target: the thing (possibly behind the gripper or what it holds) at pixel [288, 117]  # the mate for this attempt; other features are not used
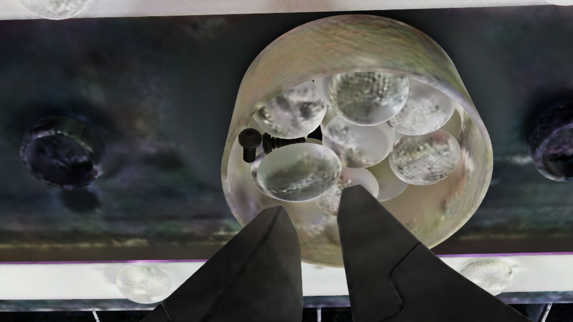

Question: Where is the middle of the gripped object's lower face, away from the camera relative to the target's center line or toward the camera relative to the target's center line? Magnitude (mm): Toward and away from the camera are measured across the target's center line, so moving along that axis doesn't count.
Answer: Away, 0.6 mm

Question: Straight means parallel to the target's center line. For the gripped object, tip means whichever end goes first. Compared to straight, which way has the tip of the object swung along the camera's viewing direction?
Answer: Toward the camera

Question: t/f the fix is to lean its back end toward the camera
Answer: true

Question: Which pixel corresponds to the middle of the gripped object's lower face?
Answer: (298, 168)

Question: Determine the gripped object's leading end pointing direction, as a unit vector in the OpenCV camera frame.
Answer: [-0.10, -0.80, 0.59]

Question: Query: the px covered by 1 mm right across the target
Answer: 4.9

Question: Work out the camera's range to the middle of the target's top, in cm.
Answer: 12.0 cm

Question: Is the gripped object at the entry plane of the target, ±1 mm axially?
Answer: No

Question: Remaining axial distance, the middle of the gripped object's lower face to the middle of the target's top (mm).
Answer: 15.3 mm

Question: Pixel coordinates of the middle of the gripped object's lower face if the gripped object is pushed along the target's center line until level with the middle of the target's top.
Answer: (298, 119)
